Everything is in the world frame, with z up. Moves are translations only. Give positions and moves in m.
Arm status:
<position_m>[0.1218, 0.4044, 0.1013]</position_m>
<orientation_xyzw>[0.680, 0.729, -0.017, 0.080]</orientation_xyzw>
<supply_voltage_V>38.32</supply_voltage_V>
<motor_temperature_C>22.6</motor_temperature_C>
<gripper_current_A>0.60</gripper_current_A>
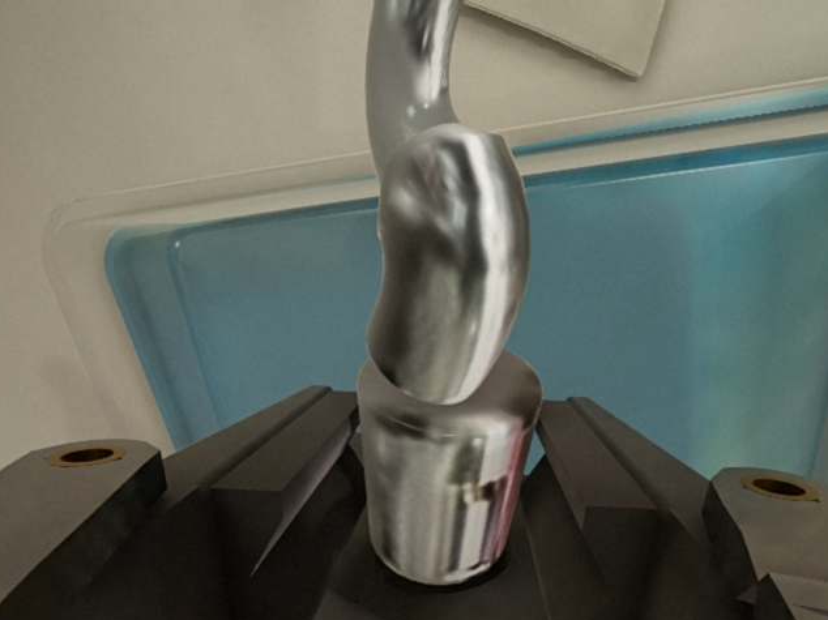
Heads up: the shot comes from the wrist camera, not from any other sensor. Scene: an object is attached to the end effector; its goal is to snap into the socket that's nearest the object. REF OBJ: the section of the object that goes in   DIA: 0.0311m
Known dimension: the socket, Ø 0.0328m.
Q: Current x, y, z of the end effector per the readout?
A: [0.1218, 0.4044, 0.1013]
